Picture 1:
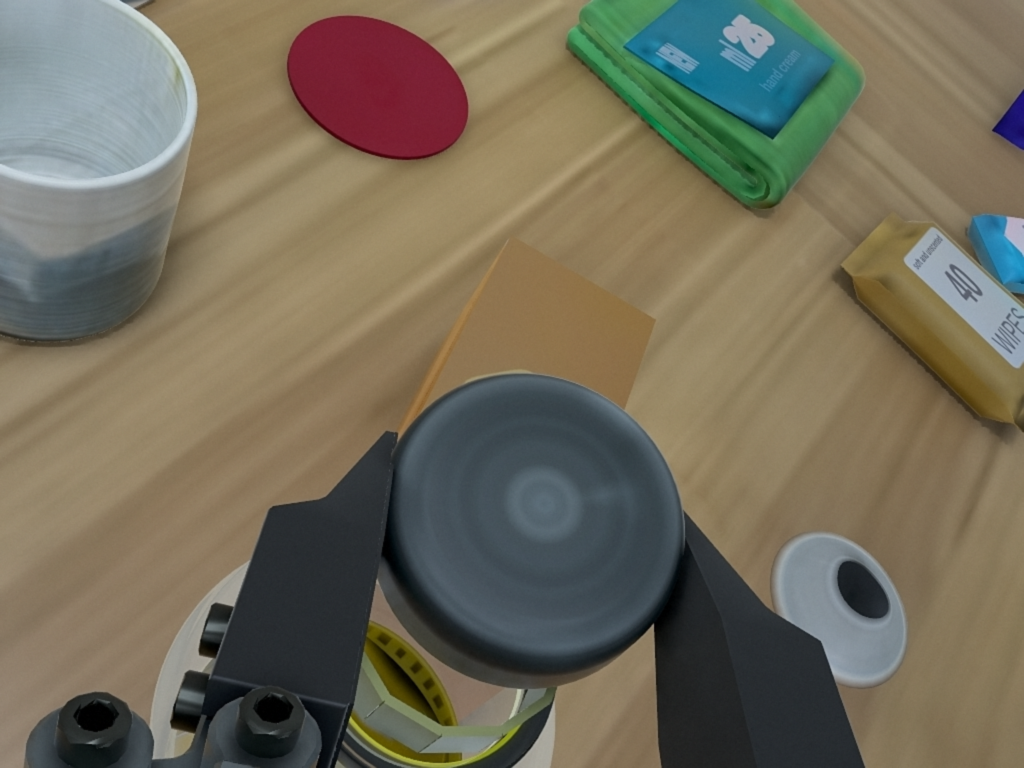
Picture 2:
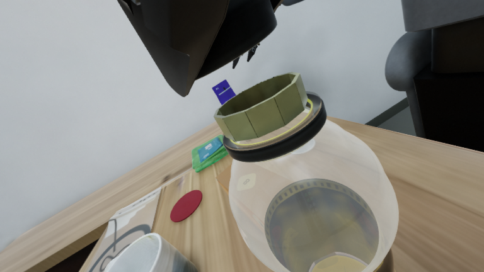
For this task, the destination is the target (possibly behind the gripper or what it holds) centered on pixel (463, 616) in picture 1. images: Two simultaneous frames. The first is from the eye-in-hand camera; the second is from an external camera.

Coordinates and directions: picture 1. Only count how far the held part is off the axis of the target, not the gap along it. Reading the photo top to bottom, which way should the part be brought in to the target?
Toward the bottom
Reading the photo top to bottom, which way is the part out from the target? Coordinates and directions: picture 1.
Toward the top
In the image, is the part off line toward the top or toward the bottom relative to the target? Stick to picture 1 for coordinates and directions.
Toward the top
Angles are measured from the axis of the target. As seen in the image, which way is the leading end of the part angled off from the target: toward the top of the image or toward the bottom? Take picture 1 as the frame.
top
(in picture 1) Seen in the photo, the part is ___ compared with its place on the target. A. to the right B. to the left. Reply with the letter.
A
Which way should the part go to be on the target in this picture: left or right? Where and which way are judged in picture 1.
left
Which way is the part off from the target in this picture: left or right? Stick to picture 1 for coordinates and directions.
right
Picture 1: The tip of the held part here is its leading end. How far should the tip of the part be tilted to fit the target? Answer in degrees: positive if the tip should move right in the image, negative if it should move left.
-9°
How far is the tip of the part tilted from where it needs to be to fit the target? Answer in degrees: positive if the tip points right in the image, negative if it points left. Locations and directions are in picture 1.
+9°
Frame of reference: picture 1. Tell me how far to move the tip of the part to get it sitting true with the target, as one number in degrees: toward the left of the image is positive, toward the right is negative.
9°
